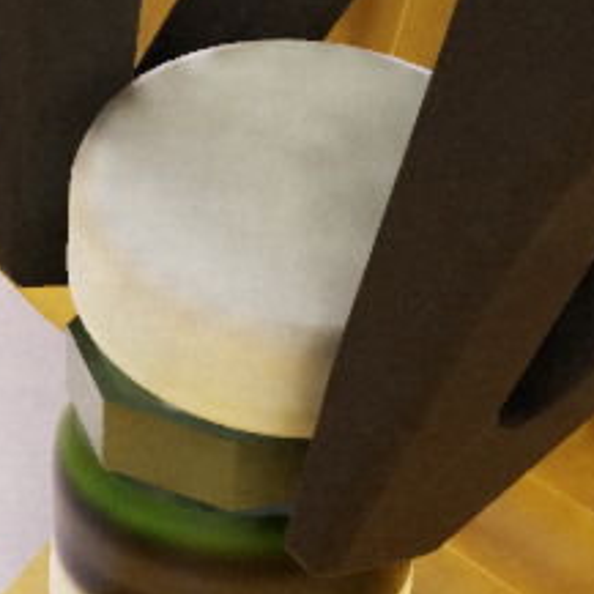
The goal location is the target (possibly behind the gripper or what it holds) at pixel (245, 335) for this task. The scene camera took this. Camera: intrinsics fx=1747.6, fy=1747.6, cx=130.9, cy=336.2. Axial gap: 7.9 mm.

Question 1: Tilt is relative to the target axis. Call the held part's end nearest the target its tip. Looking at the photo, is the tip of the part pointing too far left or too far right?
It's pointing too far left.
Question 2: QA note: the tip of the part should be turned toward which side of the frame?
Right
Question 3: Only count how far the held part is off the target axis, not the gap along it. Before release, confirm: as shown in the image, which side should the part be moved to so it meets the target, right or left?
Left
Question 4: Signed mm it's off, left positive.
-3.4 mm
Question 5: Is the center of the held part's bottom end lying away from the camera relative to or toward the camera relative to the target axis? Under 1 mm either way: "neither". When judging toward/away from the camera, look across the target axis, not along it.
toward
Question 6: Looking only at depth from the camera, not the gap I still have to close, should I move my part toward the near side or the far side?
Toward the far side.
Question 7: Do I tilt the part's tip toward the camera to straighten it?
Yes.
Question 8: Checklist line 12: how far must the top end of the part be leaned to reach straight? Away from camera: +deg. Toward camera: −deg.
13°
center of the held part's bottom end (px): (294, 270)
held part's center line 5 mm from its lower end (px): (302, 218)
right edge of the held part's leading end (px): (523, 291)
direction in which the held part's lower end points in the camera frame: [-0.04, 0.70, 0.72]
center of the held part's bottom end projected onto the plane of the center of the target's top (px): (288, 361)
